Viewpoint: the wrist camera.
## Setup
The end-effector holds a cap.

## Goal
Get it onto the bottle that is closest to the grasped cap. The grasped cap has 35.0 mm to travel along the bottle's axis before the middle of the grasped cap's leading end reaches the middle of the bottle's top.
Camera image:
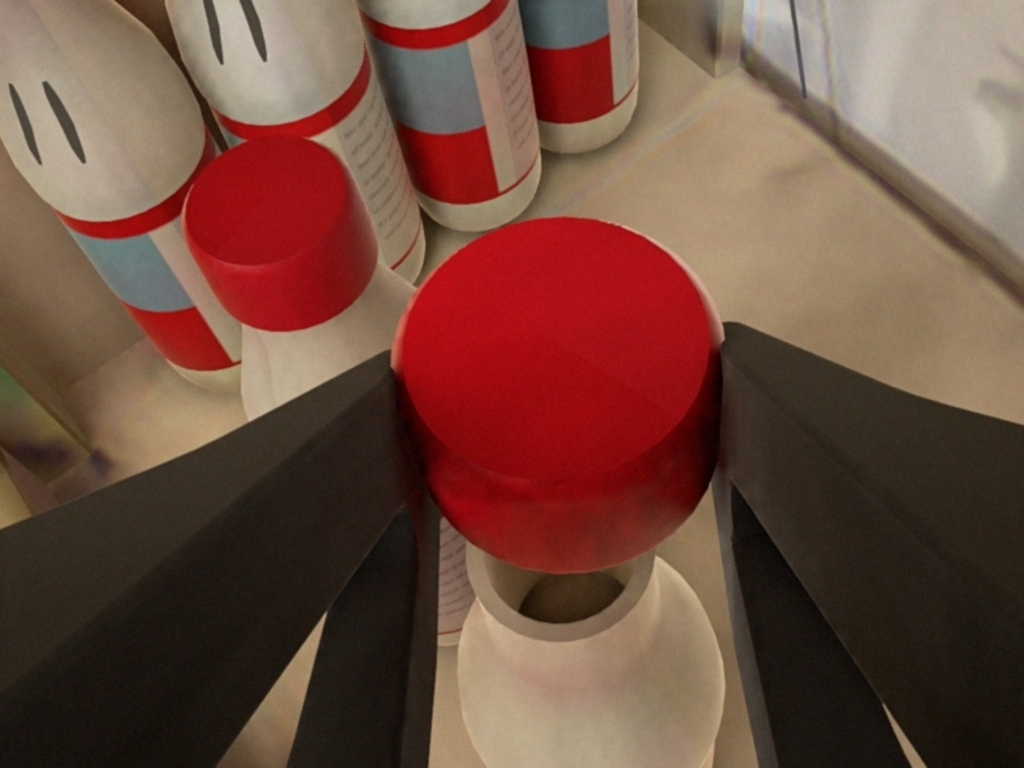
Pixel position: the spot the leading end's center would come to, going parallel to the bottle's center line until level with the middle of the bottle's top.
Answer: [592, 573]
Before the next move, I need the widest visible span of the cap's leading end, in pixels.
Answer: 303 px
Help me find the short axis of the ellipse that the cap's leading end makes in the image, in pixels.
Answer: 269 px
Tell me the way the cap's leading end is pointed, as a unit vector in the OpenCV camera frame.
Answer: [0.11, 0.49, 0.87]
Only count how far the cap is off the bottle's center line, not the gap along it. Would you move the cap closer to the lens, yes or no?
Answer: No
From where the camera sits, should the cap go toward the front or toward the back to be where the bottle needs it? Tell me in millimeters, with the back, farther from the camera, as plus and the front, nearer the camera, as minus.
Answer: +3.6 mm
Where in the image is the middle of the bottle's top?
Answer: [559, 548]
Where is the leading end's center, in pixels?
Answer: [567, 430]
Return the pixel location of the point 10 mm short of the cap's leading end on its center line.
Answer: [558, 370]
